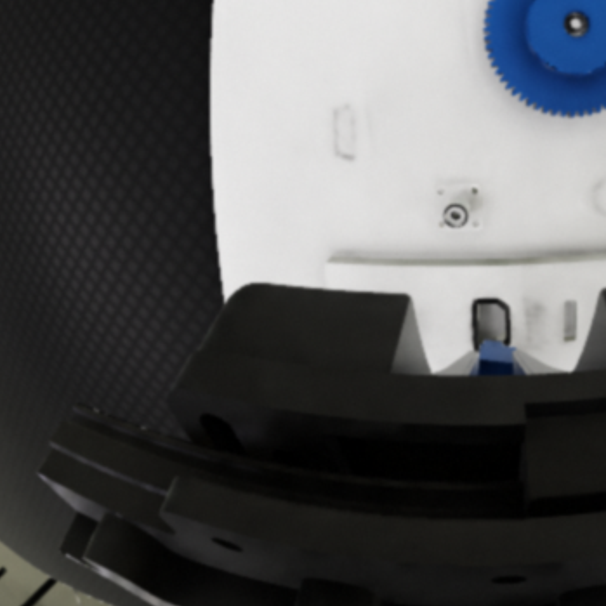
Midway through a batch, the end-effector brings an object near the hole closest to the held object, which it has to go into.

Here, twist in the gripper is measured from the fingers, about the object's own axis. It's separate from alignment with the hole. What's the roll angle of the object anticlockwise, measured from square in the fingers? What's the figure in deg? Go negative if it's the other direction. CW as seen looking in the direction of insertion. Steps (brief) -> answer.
Across its leading end, its midline runs from [480, 361] to [506, 364]
Square in the fingers, that would run from [480, 363] to [507, 362]
So it's rolled about 8° clockwise
=> -8
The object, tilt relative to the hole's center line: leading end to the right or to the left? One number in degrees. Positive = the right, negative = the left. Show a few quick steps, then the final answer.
Leading end at [493, 362]
10 mm back along its center line: [494, 373]
If it were straight, that would be at [494, 376]
The difference has a component of 0.2 px to the right
At about 3.11 px/mm, that's 0.2 / 3.11 = 0.1 mm
Its back end leans asin(0.1 / 10) = 1° that way, so its leading end points to the left
=> -1
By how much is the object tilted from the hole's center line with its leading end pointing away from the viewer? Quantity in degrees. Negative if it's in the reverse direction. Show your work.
Leading end at [493, 362]
10 mm back along its center line: [494, 373]
If it were straight, that would be at [494, 376]
The difference has a component of 3.3 px toward the viewer
At about 2.52 px/mm, that's 3.3 / 2.52 = 1.3 mm
Its back end leans asin(1.3 / 10) = 7° that way, so its leading end points away from the viewer
=> 7
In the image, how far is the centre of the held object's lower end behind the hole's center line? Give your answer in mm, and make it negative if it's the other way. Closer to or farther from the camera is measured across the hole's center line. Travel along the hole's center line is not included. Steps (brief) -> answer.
Leading end at [493, 362], hole at [492, 326]
Gap along the axis ≈ 16.8 mm
Pushed straight in, it lands at [493, 342]
Its miss has a component of 16.0 px away from the viewer
Scale that way ≈ 2.33 px/mm
Offset = 16.0 / 2.33 = 6.9 mm
=> 6.9
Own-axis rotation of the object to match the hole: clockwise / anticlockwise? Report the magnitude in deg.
9 degrees anticlockwise
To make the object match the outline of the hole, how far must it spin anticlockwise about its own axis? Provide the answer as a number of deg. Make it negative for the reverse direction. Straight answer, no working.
9
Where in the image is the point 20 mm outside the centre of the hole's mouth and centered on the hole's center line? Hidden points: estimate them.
[492, 350]
